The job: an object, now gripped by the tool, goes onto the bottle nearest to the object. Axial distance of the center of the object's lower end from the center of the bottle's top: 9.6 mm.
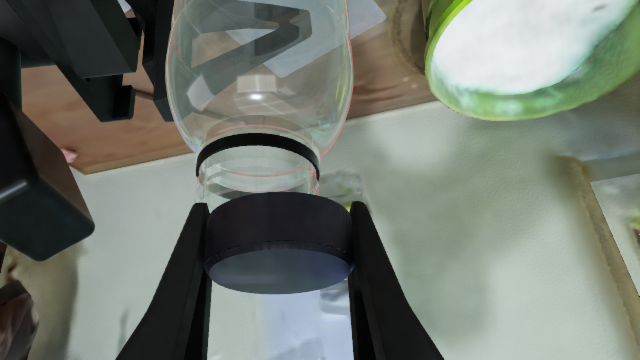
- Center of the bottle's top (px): (257, 214)
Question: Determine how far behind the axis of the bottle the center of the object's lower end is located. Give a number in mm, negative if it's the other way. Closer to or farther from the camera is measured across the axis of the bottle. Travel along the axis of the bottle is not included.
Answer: -14.9
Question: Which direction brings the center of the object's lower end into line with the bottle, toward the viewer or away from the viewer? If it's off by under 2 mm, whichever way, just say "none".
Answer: Away
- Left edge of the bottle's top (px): (195, 213)
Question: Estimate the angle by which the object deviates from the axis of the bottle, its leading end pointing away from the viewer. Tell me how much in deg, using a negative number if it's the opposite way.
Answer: 1
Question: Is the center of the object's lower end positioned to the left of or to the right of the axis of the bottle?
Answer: Right
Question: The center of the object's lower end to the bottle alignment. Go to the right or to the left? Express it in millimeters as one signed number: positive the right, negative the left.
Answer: -6.6
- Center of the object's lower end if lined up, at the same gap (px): (256, 244)
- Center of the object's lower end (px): (280, 224)
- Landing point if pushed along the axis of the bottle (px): (280, 193)
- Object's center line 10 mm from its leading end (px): (280, 259)
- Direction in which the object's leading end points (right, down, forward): [-0.05, -0.88, 0.48]
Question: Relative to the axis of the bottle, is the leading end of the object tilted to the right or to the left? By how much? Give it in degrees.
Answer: 1 deg left
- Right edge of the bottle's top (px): (317, 215)
